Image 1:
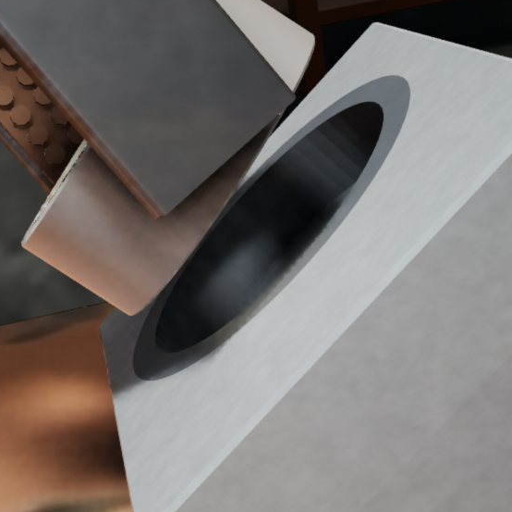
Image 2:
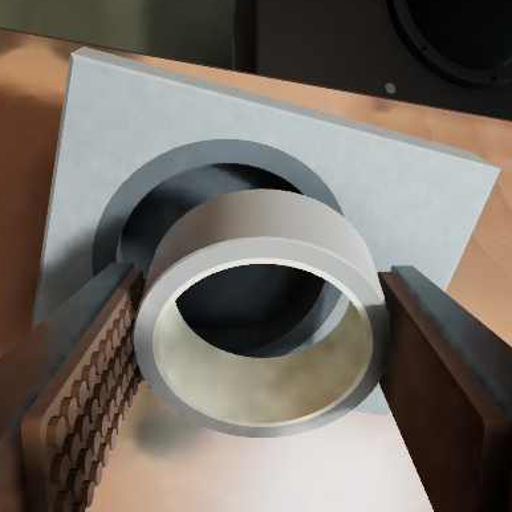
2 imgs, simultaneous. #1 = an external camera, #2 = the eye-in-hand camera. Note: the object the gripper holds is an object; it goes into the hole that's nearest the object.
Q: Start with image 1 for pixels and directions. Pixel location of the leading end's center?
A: (220, 176)

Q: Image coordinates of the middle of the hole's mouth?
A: (264, 225)

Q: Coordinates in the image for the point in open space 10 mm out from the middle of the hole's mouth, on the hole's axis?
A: (213, 180)

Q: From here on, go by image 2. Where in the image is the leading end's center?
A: (262, 290)

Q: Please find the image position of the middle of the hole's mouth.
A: (225, 266)

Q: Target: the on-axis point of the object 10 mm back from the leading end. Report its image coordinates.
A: (262, 321)

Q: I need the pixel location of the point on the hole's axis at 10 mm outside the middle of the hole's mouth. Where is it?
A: (228, 287)

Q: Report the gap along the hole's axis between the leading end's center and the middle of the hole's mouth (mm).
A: 11

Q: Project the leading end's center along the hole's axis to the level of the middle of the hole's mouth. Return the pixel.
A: (255, 266)

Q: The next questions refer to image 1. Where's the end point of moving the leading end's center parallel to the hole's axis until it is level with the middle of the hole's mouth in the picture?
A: (278, 228)

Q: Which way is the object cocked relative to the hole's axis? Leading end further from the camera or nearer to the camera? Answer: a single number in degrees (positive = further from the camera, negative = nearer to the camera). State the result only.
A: -6

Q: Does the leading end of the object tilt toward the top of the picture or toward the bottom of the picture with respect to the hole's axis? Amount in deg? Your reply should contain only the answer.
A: 8 degrees up

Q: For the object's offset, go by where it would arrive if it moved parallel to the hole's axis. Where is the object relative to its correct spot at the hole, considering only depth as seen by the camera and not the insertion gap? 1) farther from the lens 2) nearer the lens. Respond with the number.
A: 2

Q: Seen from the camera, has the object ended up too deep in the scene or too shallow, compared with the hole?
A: Too shallow

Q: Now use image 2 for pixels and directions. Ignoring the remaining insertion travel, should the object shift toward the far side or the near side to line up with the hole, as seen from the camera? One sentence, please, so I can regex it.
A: It should shift toward the near side.

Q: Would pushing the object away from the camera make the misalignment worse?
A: Yes
